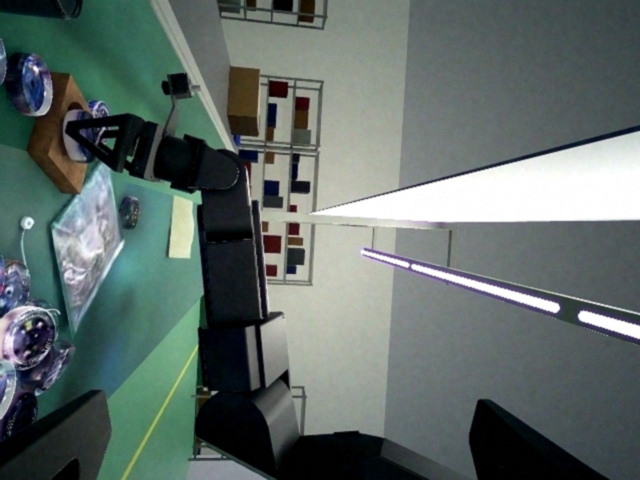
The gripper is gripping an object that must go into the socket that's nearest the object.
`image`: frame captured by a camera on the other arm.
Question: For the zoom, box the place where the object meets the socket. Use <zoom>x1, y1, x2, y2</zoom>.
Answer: <zoom>40, 60, 190, 210</zoom>
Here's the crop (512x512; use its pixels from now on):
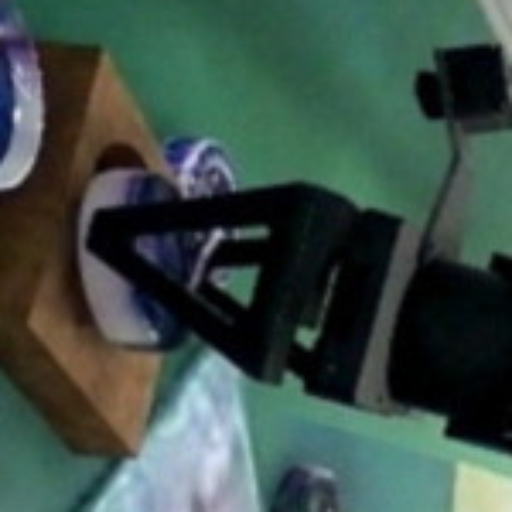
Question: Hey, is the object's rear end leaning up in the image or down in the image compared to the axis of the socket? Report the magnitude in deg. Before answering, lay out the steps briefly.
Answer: Leading end at (118, 262)
30 mm back along its center line: (206, 264)
If it were straight, that would be at (206, 269)
The difference has a component of 5.0 px up in the image
At about 2.84 px/mm, that's 5.0 / 2.84 = 1.8 mm
Its rear end leans asin(1.8 / 30) = 3° that way, so its leading end points down in the image
=> 3° up
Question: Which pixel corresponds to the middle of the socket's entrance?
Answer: (126, 236)
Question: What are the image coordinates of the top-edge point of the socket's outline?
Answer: (123, 142)
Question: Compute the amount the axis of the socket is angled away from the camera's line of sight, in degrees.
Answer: 68
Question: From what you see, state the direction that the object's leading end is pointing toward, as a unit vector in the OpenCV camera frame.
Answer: [-0.99, 0.01, -0.12]
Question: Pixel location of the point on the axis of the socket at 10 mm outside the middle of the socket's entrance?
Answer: (155, 239)
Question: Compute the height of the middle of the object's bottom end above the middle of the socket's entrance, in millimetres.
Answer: 5.3
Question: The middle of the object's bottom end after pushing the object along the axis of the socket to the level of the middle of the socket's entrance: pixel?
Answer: (102, 261)
